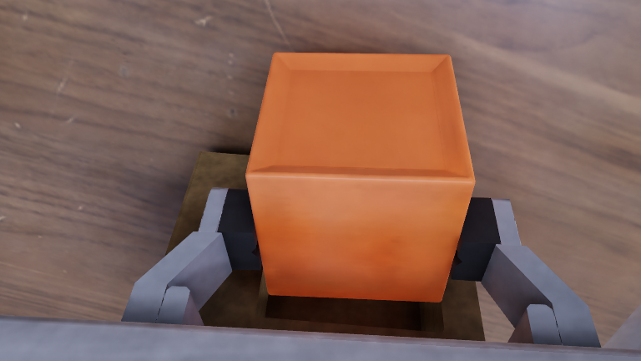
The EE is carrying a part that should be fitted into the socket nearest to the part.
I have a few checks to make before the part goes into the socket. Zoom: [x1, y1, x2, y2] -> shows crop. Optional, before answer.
[130, 11, 480, 361]
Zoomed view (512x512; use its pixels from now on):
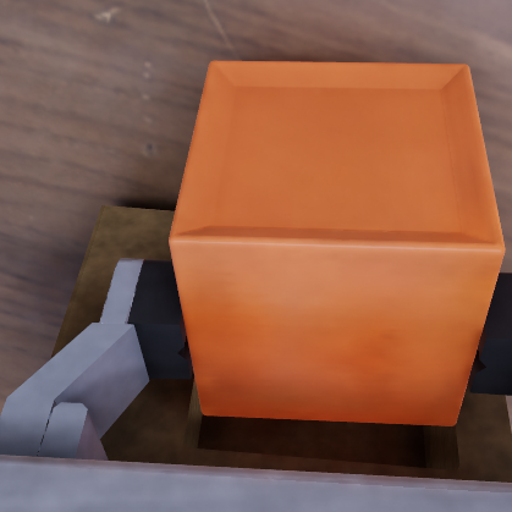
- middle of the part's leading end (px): (329, 323)
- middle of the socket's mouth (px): (324, 347)
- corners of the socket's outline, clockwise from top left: (216, 248), (437, 267), (460, 471), (182, 447)
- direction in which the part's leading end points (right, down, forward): [0.03, 0.69, 0.73]
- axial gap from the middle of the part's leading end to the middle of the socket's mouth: 5.3 mm
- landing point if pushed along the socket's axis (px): (327, 336)
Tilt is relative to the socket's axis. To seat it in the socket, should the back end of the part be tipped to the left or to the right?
right
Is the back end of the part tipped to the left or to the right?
left
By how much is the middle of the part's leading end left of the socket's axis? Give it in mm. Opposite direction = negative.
-0.2
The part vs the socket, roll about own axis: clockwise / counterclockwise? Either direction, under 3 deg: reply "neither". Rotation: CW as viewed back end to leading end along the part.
neither
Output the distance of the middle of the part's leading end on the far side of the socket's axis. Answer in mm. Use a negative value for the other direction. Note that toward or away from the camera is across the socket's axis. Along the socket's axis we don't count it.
3.1
